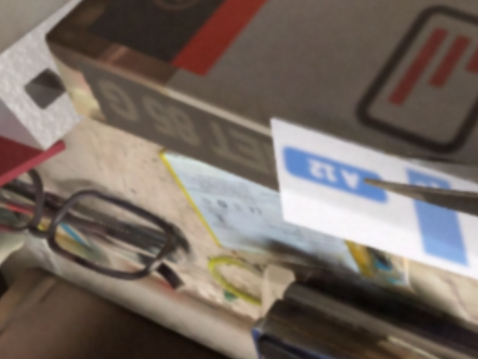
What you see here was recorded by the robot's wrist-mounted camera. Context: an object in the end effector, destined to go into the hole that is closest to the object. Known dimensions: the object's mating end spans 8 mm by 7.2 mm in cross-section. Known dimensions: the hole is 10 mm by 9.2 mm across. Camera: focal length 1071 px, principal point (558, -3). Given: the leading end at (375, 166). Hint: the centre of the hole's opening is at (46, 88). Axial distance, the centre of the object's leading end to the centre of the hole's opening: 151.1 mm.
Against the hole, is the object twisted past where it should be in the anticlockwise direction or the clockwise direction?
anticlockwise
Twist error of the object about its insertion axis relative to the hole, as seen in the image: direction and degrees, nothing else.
counterclockwise 7°
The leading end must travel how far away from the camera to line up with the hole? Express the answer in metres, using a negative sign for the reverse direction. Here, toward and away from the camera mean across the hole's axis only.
-0.004
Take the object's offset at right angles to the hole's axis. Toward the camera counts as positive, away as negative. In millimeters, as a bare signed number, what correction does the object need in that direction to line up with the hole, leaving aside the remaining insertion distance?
4
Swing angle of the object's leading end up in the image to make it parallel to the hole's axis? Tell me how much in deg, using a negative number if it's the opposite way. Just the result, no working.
1
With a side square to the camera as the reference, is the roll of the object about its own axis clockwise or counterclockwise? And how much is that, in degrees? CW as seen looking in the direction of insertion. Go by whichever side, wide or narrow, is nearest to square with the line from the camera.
29° clockwise
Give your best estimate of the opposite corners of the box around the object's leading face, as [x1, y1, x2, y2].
[362, 150, 387, 183]
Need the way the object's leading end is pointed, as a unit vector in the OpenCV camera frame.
[-0.73, -0.02, 0.68]
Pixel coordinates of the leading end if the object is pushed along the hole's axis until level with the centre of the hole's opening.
(59, 89)
